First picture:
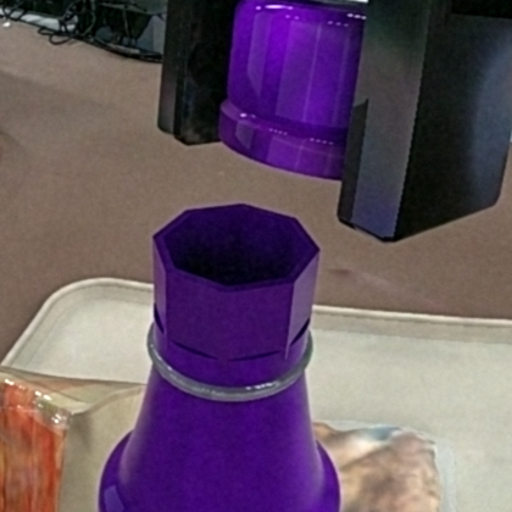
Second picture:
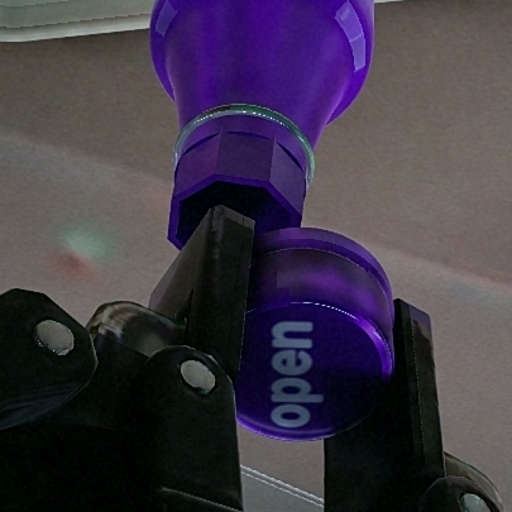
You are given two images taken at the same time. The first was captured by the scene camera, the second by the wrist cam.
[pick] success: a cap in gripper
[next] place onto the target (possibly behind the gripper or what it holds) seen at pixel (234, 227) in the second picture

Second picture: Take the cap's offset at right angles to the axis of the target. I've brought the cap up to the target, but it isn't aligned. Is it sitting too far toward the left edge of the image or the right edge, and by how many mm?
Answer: The right edge, 12 mm
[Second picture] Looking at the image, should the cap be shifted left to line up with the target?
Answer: Yes
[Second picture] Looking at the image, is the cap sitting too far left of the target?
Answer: No
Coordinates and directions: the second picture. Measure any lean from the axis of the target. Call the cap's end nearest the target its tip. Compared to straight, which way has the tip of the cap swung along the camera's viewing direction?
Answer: Away from the camera
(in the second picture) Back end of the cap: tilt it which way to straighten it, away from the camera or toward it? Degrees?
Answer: Away from the camera, 9°
